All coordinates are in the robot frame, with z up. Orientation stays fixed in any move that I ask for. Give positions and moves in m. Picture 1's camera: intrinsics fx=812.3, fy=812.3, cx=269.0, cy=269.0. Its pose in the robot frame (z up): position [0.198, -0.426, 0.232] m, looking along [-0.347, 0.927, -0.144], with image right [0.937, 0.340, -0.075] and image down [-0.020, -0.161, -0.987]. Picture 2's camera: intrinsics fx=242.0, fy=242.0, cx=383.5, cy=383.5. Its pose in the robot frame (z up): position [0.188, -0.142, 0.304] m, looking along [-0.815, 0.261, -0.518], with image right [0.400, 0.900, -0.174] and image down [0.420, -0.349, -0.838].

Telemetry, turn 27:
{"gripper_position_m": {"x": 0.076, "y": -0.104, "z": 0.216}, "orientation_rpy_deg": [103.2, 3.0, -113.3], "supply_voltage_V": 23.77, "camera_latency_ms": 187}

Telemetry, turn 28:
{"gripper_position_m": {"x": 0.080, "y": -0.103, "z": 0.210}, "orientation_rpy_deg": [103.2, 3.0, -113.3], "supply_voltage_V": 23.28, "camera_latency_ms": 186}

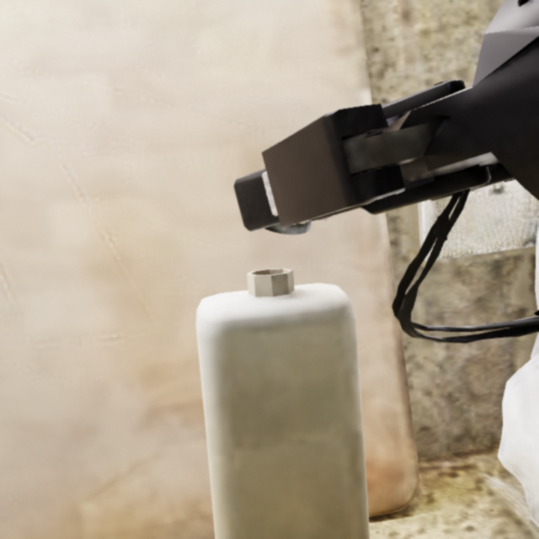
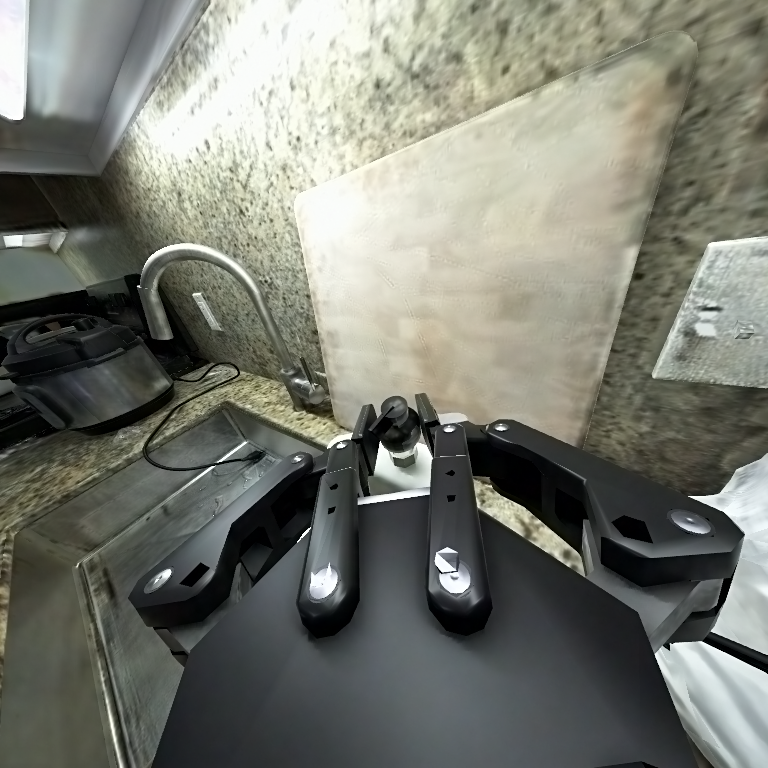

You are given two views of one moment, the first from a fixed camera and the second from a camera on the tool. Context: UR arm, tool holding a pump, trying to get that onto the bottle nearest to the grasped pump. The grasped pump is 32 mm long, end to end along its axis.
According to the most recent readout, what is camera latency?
186 ms

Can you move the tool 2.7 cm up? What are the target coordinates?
{"x": 0.080, "y": -0.103, "z": 0.237}

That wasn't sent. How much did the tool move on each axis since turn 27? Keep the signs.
{"x": 0.004, "y": 0.001, "z": -0.006}
